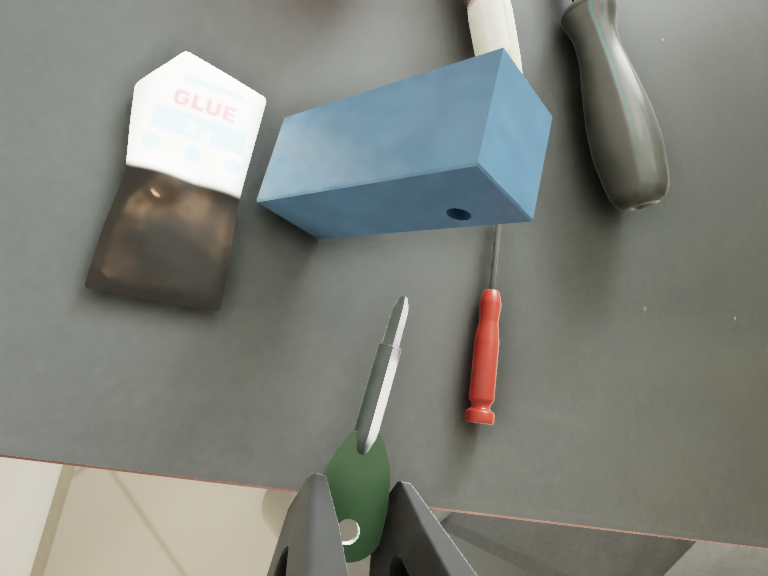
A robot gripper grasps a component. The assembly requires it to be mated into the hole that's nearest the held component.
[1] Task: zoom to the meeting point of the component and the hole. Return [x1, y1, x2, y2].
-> [240, 130, 570, 460]
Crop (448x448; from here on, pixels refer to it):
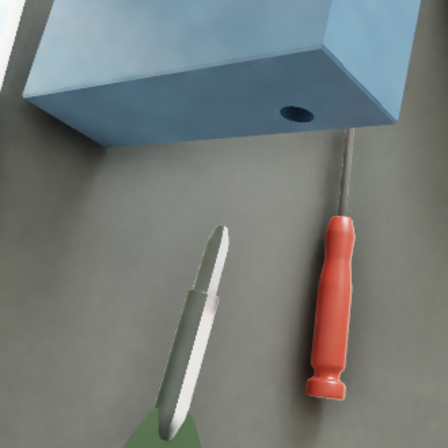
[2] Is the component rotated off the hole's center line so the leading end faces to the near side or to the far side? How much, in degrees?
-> 4° to the near side
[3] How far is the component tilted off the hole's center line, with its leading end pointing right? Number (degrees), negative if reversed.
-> 2
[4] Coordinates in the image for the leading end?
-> [222, 225]
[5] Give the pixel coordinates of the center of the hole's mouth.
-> [296, 114]
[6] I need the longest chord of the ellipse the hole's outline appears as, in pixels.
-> 35
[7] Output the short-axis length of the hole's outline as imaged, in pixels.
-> 15
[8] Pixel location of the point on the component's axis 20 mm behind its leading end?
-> [191, 334]
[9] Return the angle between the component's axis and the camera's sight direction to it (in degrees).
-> 79
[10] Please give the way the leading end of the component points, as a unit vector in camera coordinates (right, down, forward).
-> [0.28, -0.94, 0.20]
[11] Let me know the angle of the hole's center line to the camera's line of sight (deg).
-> 65
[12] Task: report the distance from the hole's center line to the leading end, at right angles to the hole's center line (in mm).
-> 8.5
